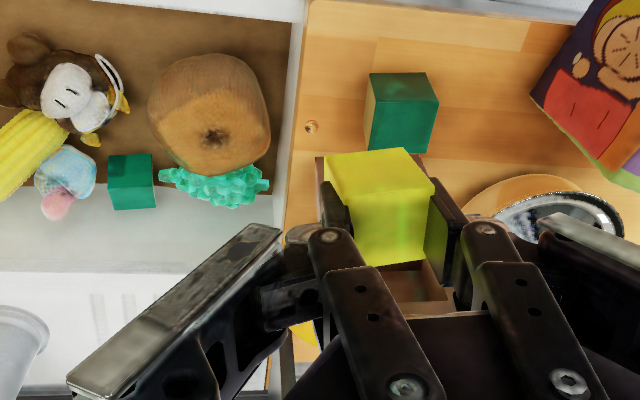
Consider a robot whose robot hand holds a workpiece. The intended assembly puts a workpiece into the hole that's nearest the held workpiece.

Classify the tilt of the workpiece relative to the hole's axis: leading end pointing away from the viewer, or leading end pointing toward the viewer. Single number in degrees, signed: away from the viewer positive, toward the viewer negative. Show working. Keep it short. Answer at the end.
If it were straight, the workpiece would be seen about 51° from end-on
It's seen about 53° from end-on
Its rear end leans 53 - 51 = 2° away from the viewer, so its leading end points toward the viewer
=> -2

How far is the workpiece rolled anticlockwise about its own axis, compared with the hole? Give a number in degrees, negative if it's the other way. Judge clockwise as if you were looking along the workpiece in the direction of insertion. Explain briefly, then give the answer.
Across its leading end, its midline runs from (333, 246) to (411, 235)
Matched to the hole, that would run from (332, 242) to (413, 238)
So it's rolled about 9° anticlockwise
=> 9

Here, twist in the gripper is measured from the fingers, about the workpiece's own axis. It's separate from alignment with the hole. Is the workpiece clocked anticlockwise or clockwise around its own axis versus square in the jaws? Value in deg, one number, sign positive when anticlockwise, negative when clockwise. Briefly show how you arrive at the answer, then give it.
Across its leading end, its midline runs from (333, 246) to (411, 235)
Square in the fingers, that would run from (332, 242) to (413, 238)
So it's rolled about 9° anticlockwise
=> 9

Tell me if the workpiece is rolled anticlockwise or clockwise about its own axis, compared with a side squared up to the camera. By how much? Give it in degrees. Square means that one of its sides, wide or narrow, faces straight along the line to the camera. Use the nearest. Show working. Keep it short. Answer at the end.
Across its leading end, its midline runs from (333, 246) to (411, 235)
Square to the camera, that would run from (332, 238) to (414, 243)
So it's rolled about 19° anticlockwise
=> 19 deg anticlockwise
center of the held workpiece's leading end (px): (372, 240)
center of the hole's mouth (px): (391, 269)
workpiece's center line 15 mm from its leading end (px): (374, 206)
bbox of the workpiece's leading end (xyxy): [324, 213, 426, 272]
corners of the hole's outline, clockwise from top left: (342, 242), (426, 239), (448, 300), (351, 304)
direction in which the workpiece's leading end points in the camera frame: [0.02, 0.84, 0.54]
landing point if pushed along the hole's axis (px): (370, 267)
